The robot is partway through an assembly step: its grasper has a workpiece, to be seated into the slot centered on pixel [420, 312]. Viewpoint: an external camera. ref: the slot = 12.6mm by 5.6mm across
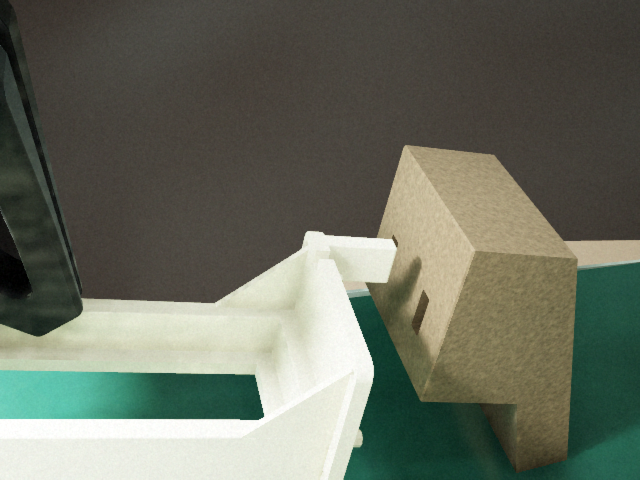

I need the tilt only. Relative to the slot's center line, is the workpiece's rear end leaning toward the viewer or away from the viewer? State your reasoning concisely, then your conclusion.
Leading end at (390, 261)
50 mm back along its center line: (213, 252)
If it were straight, that would be at (214, 248)
The difference has a component of 1.1 px away from the viewer
At about 0.8 px/mm, that's 1.1 / 0.8 = 1.4 mm
Its rear end leans asin(1.4 / 50) = 2° that way, so its leading end points toward the viewer
So: Away
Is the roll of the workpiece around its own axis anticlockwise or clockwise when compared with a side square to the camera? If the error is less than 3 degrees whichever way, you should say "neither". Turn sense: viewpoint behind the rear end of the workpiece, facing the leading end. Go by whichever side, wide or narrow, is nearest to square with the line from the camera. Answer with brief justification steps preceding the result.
Across its leading end, its midline runs from (385, 278) to (395, 243)
Square to the camera, that would run from (389, 282) to (391, 239)
So it's rolled about 34° clockwise
So: Clockwise
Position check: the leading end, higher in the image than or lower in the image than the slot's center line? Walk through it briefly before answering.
Leading end at (390, 261), slot at (420, 312)
Gap along the axis ≈ 9.9 mm
Pushed straight in, it lands at (422, 263)
Its miss has a component of 49.0 px toward the top of the picture
Scale that way ≈ 3.56 px/mm
Offset = 49.0 / 3.56 = 13.8 mm
So: Higher
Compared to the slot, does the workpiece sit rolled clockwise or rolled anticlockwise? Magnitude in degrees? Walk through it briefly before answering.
Across its leading end, its midline runs from (385, 278) to (395, 243)
Matched to the slot, that would run from (385, 279) to (395, 243)
So it's rolled about 2° clockwise
So: 2 degrees clockwise
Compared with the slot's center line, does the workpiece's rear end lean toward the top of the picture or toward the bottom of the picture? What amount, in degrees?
1 degree down
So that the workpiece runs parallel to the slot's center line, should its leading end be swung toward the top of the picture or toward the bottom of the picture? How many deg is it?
1 degree down
